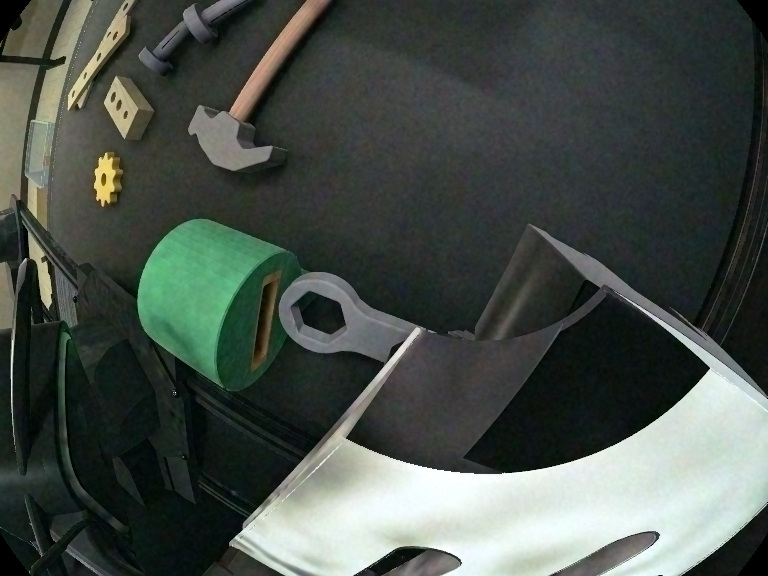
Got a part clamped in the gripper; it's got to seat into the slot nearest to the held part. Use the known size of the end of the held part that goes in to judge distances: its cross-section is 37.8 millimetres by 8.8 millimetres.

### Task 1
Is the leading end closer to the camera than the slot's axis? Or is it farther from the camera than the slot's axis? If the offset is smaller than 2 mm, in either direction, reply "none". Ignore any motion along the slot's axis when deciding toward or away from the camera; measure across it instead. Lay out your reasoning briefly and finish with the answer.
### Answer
Leading end at [282, 299], slot at [264, 323]
Gap along the axis ≈ 1.7 mm
Pushed straight in, it lands at [279, 298]
Its miss has a component of 2.9 px farther from the camera
Scale that way ≈ 0.91 px/mm
Offset = 2.9 / 0.91 = 3.2 mm
Answer: Farther
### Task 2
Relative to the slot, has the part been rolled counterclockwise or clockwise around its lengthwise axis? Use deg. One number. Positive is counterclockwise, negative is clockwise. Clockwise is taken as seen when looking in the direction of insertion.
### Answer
+7
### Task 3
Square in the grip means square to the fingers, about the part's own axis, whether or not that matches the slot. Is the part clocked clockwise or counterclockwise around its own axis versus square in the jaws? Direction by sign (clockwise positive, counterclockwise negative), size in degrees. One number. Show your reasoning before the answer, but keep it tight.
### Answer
Across its leading end, its midline runs from [279, 312] to [285, 286]
Square in the fingers, that would run from [279, 313] to [285, 286]
So it's rolled about 2° counterclockwise
Answer: -2
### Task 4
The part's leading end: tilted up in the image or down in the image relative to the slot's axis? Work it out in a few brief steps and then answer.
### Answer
Leading end at [282, 299]
50 mm back along its center line: [385, 339]
If it were straight, that would be at [384, 343]
The difference has a component of 5.6 px up in the image
At about 2.3 px/mm, that's 5.6 / 2.3 = 2.4 mm
Its back end leans asin(2.4 / 50) = 3° that way, so its leading end points down in the image
Answer: Down
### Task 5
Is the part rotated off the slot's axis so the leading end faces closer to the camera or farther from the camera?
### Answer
Closer
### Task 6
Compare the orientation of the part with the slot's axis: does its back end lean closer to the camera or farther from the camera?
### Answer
Farther
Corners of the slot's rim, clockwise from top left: [263, 285], [279, 278], [266, 354], [252, 365]
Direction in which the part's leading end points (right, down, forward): [-0.94, -0.35, -0.04]
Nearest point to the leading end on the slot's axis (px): [267, 325]
